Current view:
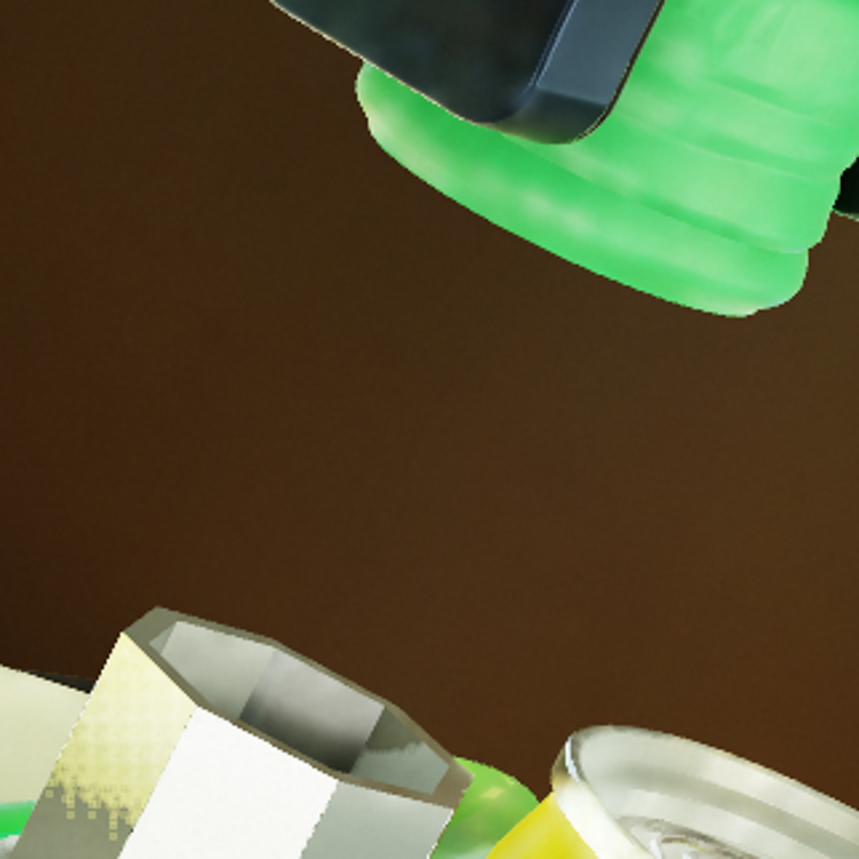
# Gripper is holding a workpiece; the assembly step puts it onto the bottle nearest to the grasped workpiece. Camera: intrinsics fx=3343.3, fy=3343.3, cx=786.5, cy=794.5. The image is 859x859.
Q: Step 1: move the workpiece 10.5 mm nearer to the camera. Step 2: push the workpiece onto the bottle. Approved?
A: No. Swing the workpiece's back end 3° to the right and 4° further from the camera, pivoting on its bottom. Then make that move, and guide it straight on.
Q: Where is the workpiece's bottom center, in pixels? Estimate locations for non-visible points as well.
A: (565, 217)
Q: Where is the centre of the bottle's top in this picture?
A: (303, 706)
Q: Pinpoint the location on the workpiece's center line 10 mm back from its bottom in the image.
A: (644, 46)
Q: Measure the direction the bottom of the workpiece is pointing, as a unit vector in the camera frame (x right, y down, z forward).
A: [-0.44, 0.85, 0.29]
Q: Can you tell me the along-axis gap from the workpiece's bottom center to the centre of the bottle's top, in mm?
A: 28.1 mm
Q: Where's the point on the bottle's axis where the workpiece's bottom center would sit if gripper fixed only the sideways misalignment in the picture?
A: (549, 231)
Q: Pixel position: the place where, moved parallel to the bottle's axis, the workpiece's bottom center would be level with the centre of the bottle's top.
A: (331, 666)
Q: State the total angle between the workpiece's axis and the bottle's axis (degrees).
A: 5°
